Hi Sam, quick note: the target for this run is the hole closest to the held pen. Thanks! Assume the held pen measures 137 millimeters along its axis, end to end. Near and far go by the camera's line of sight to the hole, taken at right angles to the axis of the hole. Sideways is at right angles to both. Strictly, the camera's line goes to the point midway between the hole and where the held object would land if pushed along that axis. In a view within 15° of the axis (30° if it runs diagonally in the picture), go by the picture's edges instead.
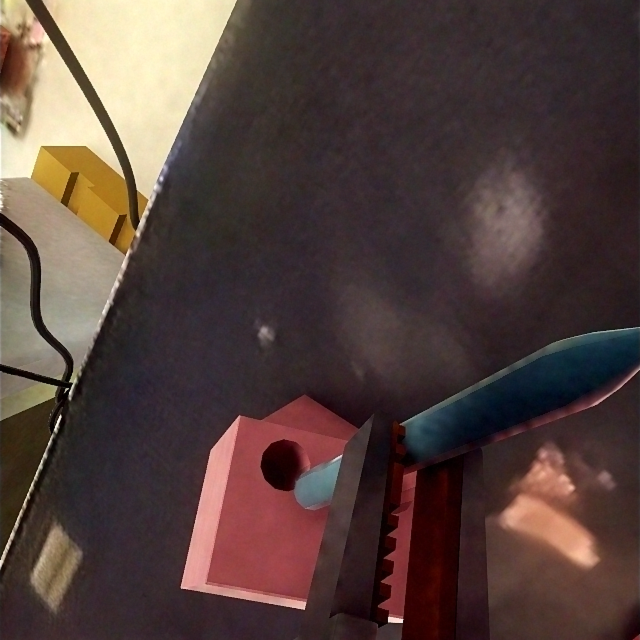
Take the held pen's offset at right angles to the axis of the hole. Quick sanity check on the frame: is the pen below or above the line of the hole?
Below

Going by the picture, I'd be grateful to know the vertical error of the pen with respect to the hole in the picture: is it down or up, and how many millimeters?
Down, 10 mm

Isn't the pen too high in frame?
No
